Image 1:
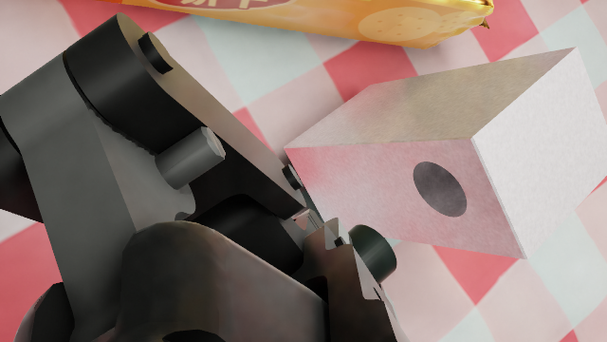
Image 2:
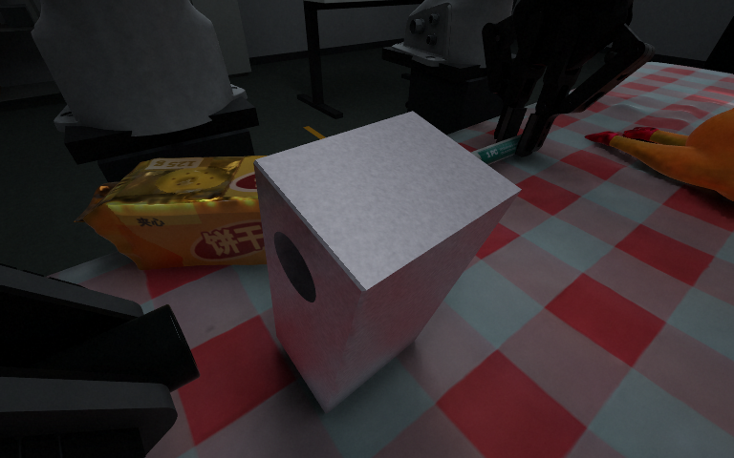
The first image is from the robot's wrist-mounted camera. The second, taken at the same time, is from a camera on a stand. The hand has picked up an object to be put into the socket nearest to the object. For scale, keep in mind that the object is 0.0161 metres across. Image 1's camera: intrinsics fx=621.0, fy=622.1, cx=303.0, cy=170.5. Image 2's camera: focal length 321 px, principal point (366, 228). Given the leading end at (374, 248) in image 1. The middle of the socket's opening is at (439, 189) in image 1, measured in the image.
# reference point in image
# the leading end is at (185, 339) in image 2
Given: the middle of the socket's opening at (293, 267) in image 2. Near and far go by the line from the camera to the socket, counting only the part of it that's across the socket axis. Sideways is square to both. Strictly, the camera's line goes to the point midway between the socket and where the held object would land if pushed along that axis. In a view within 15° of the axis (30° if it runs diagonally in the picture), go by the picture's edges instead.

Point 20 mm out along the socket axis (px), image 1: (392, 230)
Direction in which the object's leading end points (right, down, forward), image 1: [0.70, -0.52, 0.48]
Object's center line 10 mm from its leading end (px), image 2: (127, 367)
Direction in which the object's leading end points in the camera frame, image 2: [0.77, -0.35, 0.53]
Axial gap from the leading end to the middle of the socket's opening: 2.63 cm
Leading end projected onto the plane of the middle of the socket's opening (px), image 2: (297, 278)
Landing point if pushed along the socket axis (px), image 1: (435, 194)
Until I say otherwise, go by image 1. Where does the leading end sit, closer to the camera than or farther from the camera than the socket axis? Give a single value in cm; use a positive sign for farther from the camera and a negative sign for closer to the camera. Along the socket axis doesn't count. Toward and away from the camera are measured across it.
0.30
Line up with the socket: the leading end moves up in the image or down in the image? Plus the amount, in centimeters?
Up, 0.02 cm
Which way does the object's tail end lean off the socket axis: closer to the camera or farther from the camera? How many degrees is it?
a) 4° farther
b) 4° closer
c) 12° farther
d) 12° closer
b
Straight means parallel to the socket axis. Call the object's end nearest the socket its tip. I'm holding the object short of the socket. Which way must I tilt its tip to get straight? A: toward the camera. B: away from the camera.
A
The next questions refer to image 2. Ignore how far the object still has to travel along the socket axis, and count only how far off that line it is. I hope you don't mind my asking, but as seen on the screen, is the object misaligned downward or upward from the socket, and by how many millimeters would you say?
Downward, 2.7 mm
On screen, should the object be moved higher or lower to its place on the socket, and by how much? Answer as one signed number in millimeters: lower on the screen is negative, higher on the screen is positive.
+2.7 mm
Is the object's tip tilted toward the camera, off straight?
No.
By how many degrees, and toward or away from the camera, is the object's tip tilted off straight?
2 degrees, away from the camera.
